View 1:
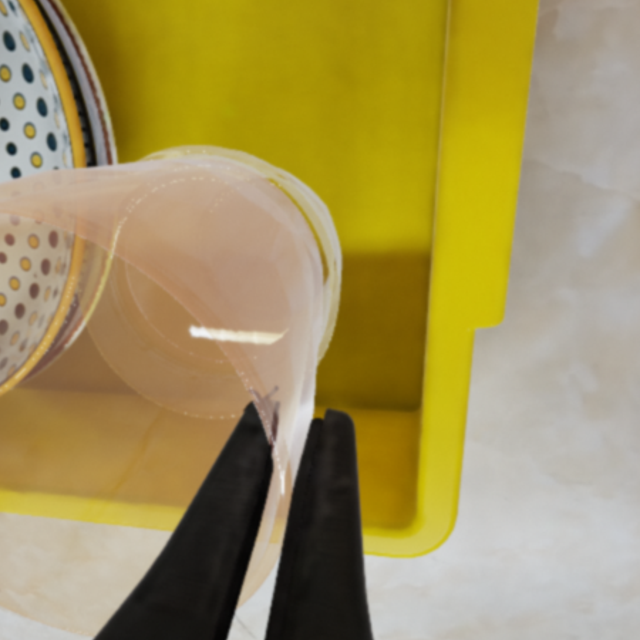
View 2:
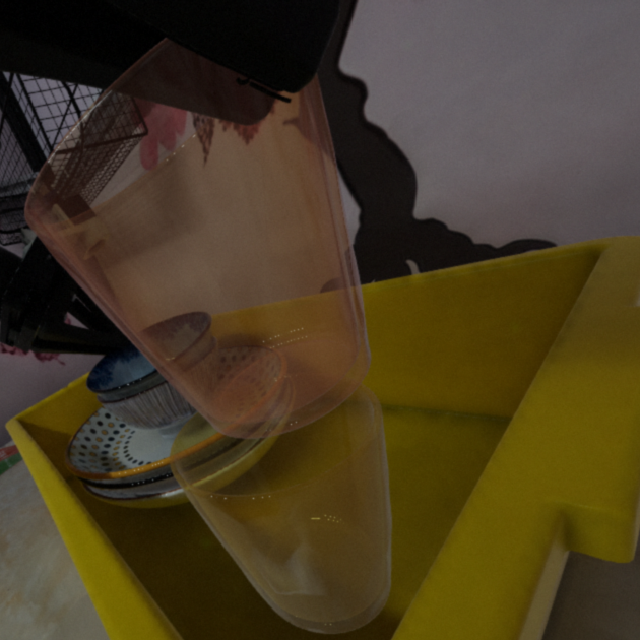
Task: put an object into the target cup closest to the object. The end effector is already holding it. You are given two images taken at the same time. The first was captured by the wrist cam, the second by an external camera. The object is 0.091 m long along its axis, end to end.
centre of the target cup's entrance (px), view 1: (200, 292)
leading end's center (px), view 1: (213, 275)
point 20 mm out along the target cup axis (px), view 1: (178, 307)
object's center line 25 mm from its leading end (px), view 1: (181, 309)
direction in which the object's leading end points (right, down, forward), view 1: [0.26, -0.49, 0.83]
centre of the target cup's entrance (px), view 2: (261, 422)
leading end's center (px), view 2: (280, 383)
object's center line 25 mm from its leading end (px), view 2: (251, 329)
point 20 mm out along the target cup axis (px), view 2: (245, 381)
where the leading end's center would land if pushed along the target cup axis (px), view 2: (291, 414)
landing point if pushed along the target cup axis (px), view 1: (228, 266)

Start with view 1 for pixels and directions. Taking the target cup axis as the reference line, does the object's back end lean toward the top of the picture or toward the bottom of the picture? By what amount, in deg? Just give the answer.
down, 8.8 deg

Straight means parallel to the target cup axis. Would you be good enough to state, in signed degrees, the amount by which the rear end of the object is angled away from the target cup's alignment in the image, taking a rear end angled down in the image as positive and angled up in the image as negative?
+8.8°

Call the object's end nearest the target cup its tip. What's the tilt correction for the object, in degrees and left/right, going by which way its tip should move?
1.8° left

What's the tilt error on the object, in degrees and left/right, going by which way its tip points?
1.8° right

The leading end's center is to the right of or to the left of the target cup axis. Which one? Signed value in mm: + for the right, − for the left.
9.0

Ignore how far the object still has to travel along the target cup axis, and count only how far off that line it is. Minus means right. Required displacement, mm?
9.0 mm

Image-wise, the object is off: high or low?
High

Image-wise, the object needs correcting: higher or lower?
Lower

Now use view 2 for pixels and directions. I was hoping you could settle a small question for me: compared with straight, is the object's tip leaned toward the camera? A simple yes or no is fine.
No

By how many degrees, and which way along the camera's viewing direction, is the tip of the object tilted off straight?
4.4° away from the camera
